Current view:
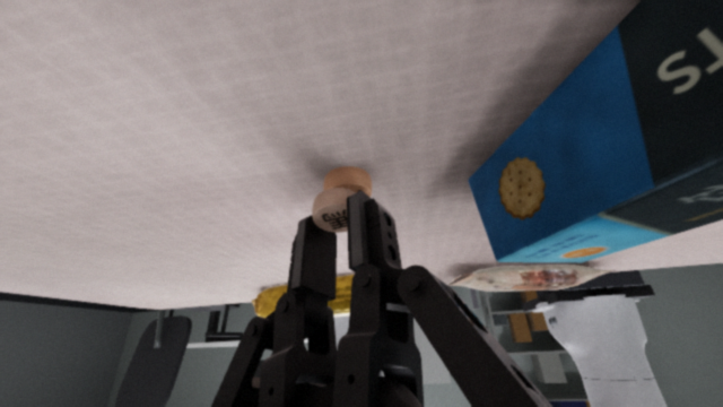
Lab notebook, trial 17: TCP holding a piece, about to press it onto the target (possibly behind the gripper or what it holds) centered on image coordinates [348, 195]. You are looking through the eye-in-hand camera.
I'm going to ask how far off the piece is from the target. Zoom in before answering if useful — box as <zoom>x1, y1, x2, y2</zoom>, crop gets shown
<zoom>260, 140, 400, 280</zoom>
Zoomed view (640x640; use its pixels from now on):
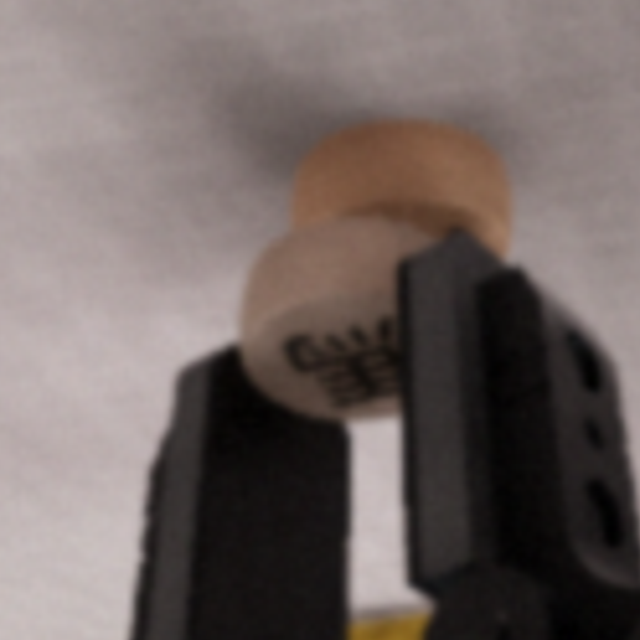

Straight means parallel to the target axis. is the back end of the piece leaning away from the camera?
no

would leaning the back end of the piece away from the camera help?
yes

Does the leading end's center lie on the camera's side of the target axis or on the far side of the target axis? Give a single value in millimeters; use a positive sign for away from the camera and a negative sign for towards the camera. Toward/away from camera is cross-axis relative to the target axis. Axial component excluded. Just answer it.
-0.6

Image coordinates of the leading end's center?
(357, 285)

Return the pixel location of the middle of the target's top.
(403, 254)

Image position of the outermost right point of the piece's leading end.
(468, 284)

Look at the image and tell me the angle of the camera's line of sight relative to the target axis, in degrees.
62 degrees

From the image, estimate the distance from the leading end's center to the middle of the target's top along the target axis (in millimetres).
4.2 mm

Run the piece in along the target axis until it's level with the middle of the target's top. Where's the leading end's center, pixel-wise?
(357, 252)

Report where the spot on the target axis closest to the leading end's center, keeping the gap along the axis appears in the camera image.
(404, 287)
